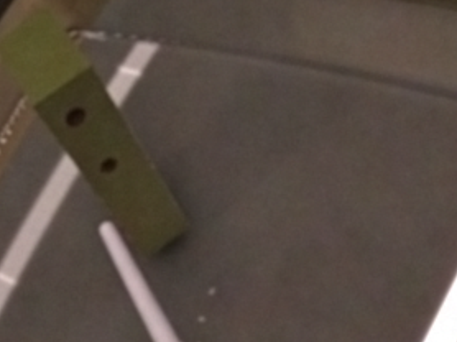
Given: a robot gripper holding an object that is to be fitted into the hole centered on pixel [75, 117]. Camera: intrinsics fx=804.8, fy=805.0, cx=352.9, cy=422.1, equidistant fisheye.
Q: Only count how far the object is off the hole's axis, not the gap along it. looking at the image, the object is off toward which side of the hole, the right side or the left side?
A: the left side

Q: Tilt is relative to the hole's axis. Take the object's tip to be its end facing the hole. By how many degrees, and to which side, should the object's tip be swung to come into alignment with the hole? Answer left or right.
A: 3.1 degrees, left

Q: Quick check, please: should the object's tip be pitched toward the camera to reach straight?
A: Yes

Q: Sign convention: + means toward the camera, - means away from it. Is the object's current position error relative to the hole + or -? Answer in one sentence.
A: The error is -.

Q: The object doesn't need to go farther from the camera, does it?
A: No, it doesn't.

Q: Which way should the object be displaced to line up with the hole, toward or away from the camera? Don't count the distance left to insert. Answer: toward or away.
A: toward
